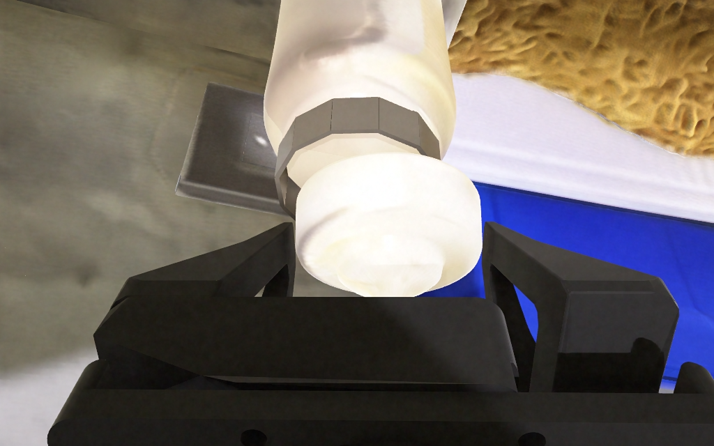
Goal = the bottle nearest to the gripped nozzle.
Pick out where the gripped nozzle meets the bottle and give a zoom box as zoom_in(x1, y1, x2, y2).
zoom_in(210, 20, 580, 390)
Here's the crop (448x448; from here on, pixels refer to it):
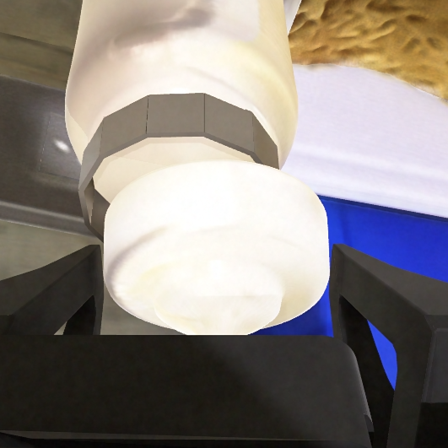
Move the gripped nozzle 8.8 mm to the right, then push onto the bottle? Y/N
No. That move goes the wrong way. Swing the gripped nozzle's back end 11 degrees nearer to the camera, pivoting on its leading end. Move the gripped nozzle 8.8 mm to the left. Then push it straight on.
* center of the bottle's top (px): (179, 207)
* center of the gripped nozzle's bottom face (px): (215, 225)
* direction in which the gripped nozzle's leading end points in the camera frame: [0.01, -0.88, 0.48]
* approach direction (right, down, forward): [0.02, -0.76, 0.65]
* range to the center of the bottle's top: 20.0 cm
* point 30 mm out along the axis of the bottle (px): (177, 306)
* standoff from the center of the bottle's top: 5.5 mm
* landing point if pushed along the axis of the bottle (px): (215, 208)
